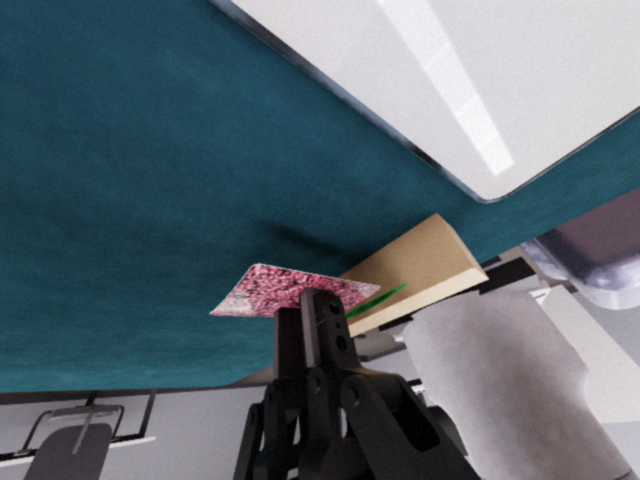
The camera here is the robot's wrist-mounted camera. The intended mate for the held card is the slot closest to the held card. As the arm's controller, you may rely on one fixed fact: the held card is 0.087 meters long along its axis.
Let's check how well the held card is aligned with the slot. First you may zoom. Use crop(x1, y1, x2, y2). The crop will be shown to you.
crop(160, 170, 420, 430)
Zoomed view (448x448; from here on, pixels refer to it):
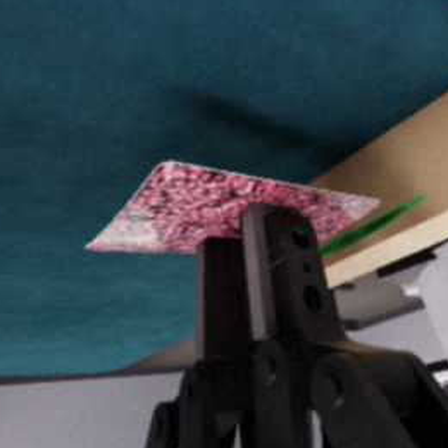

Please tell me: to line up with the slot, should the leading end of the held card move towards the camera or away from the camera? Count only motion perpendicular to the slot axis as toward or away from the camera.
towards

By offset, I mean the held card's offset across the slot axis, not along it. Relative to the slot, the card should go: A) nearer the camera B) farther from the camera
A
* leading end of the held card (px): (331, 233)
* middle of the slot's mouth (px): (352, 237)
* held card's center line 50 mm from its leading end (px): (230, 224)
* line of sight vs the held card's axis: 42°
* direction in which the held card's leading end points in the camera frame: [0.76, 0.24, 0.60]
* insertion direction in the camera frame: [0.75, 0.33, 0.57]
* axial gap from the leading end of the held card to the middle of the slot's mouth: 8 mm
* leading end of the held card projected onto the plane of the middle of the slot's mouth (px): (343, 236)
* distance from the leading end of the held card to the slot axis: 5 mm
